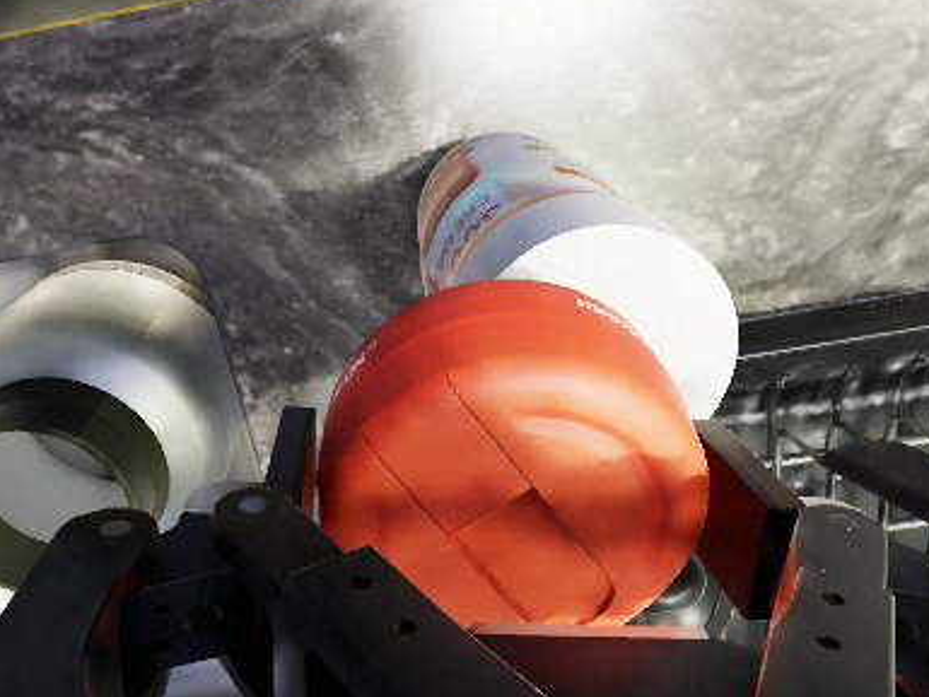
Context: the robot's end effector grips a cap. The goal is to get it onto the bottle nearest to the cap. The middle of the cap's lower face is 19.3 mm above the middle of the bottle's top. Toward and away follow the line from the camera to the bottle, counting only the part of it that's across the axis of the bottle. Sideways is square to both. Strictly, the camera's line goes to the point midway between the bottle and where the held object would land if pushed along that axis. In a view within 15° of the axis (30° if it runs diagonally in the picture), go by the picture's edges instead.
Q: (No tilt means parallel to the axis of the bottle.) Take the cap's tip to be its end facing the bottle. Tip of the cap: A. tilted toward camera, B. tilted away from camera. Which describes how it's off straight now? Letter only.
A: A

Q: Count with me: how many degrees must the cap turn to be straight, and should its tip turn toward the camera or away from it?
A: 5.6 degrees, away from the camera.

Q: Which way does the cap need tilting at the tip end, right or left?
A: Left

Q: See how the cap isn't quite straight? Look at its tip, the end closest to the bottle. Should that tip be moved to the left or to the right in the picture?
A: Left

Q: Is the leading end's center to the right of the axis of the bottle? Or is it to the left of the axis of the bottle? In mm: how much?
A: 28 mm left

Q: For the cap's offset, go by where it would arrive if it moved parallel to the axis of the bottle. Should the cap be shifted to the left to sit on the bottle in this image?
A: No
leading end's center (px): [492, 436]
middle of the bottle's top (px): [595, 365]
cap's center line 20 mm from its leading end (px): [506, 496]
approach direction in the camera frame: [-0.02, -0.39, 0.92]
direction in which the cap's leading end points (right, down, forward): [-0.01, -0.49, 0.87]
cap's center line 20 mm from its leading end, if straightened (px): [508, 486]
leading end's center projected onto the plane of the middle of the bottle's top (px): [480, 397]
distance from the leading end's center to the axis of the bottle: 28 mm
